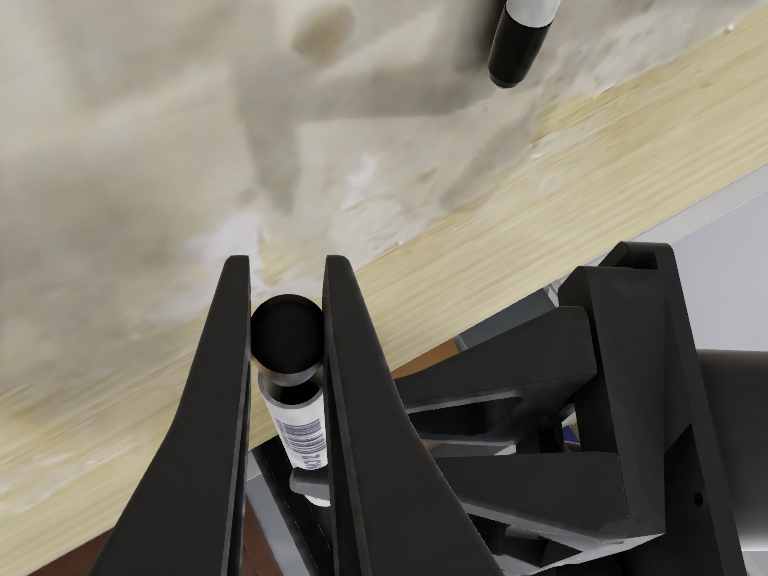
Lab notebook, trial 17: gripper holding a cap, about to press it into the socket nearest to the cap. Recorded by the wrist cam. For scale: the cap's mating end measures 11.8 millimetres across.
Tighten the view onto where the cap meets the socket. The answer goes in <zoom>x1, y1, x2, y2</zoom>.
<zoom>200, 230, 390, 420</zoom>
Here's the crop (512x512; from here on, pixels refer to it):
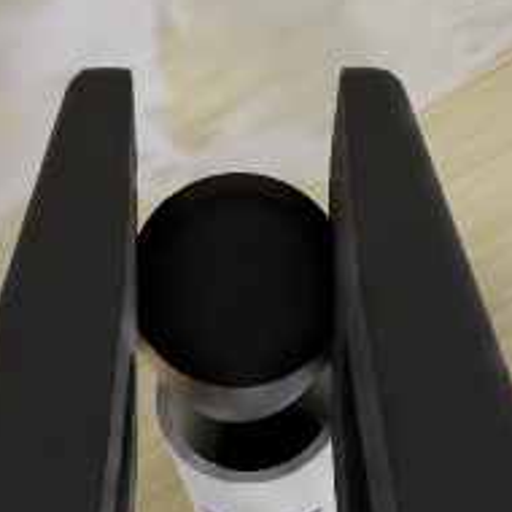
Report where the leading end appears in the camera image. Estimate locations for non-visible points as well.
(238, 339)
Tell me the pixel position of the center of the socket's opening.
(251, 390)
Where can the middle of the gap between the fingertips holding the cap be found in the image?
(235, 111)
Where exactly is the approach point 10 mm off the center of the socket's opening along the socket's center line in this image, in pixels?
(237, 342)
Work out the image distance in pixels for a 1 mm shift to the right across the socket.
13.8
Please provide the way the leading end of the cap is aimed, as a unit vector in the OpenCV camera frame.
[-0.11, 0.24, 0.96]
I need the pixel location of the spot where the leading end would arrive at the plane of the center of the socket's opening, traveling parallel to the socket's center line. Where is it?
(248, 371)
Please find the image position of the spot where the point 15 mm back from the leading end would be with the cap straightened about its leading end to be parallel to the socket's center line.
(215, 257)
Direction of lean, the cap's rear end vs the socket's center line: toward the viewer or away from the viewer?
Toward
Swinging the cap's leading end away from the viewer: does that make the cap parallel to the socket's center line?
No
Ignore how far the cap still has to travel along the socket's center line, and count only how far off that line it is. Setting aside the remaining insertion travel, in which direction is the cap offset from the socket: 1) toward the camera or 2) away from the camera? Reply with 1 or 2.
2
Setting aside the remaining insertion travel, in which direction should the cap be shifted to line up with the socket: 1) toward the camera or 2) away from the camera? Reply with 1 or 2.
1
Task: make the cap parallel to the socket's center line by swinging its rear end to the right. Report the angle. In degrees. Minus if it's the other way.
-2
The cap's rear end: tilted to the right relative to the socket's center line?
Yes
